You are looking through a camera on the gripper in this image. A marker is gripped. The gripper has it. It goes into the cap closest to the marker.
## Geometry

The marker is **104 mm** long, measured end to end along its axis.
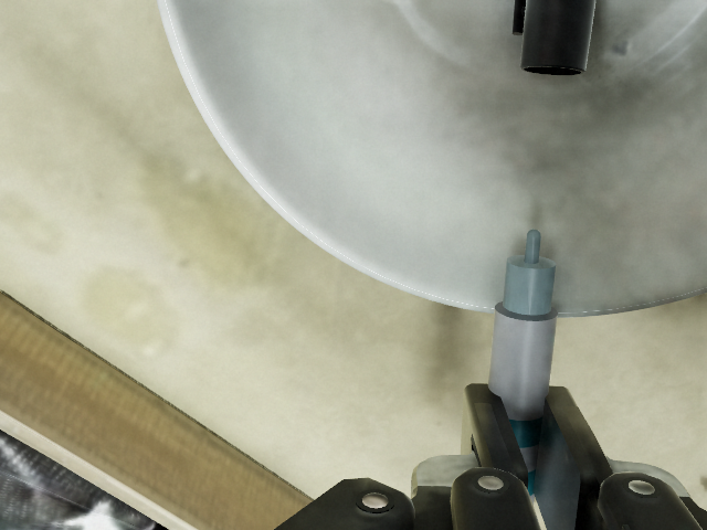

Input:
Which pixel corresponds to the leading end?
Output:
(534,228)

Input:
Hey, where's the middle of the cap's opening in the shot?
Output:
(552,70)

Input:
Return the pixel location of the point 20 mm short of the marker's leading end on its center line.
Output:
(524,325)

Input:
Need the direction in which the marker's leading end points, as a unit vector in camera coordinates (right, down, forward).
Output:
[0.03, -0.96, -0.29]

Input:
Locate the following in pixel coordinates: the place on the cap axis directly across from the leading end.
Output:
(533,227)

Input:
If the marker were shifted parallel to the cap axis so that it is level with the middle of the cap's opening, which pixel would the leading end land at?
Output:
(553,68)

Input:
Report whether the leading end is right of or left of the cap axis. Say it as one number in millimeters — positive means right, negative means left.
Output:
0.2

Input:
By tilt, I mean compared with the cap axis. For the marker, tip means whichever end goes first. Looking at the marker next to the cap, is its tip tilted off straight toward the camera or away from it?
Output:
Its tip is tilted off toward the camera.

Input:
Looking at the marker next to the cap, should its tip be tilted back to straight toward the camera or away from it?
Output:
Its tip should be tilted back away from the camera.

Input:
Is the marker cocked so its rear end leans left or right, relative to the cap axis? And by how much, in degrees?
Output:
1 degree right

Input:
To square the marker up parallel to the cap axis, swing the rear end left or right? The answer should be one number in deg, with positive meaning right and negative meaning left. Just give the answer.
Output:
-1
